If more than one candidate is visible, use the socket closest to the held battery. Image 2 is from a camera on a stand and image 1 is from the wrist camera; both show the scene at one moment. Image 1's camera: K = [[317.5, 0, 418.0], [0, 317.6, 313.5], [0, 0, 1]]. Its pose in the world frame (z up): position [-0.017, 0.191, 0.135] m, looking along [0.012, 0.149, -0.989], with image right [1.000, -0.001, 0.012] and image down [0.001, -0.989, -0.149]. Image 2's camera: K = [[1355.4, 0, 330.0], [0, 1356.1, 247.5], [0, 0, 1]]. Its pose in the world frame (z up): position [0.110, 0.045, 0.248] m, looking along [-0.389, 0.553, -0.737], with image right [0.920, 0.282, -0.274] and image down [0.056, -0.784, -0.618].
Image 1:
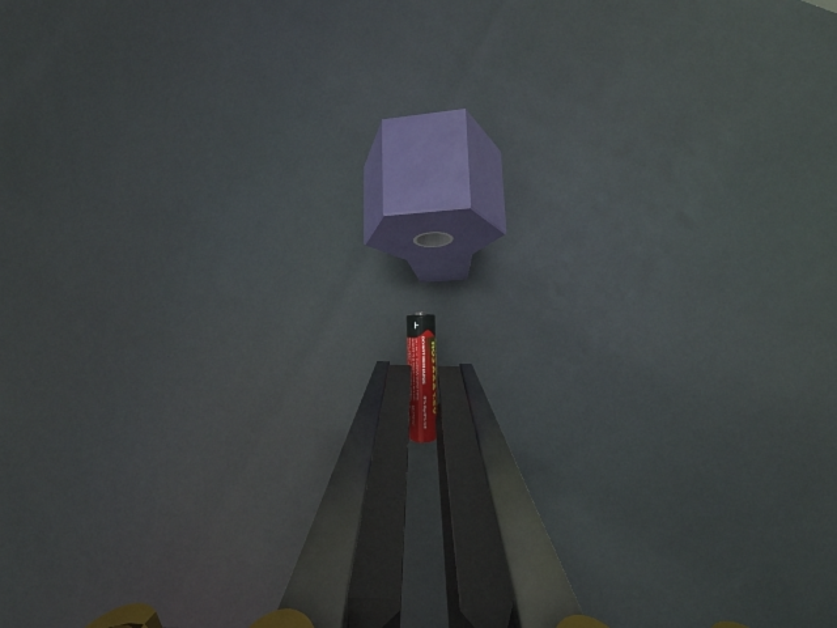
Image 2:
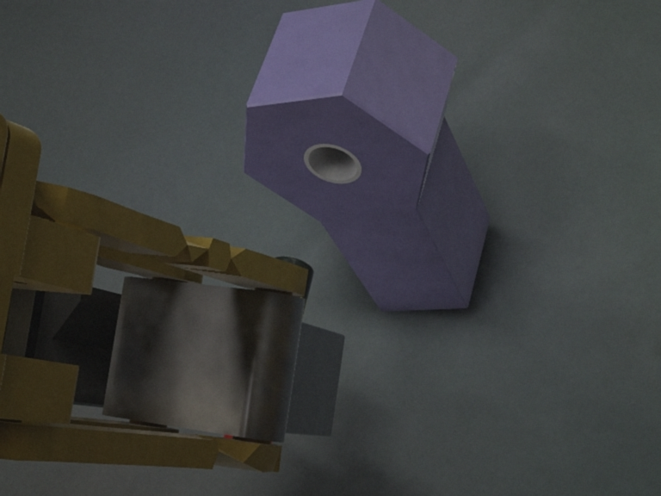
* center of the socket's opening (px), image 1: (433, 240)
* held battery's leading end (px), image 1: (420, 311)
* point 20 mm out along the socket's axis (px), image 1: (435, 297)
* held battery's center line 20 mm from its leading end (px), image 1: (421, 368)
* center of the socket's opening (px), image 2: (332, 164)
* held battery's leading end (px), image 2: (292, 262)
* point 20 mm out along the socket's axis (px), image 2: (309, 232)
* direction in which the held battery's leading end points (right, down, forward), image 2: [0.21, -0.88, 0.43]
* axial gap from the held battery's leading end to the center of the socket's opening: 23.7 mm
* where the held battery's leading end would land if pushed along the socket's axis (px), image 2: (320, 181)
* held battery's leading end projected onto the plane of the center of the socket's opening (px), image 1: (418, 246)

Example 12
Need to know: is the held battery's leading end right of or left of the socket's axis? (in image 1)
left

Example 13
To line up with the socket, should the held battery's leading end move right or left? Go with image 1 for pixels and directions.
right

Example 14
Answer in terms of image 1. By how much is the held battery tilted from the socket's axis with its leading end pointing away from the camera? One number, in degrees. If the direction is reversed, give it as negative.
-10

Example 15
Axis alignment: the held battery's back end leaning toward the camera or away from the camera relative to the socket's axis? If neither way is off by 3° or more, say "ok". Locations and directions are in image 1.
away

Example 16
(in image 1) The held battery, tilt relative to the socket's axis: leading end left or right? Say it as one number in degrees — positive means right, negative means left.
1

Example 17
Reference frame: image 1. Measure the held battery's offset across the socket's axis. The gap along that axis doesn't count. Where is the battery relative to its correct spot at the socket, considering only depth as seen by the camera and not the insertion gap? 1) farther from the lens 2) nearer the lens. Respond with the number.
1

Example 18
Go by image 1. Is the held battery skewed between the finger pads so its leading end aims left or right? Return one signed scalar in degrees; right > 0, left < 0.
-3

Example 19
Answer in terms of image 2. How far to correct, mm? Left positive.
-1.3 mm

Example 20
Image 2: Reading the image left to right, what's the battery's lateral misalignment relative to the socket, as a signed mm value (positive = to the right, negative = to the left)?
-1.3 mm

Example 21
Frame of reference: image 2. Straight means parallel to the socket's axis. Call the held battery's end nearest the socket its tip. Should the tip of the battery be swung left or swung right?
It should be swung right.

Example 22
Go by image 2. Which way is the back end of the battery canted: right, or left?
It's canted right.
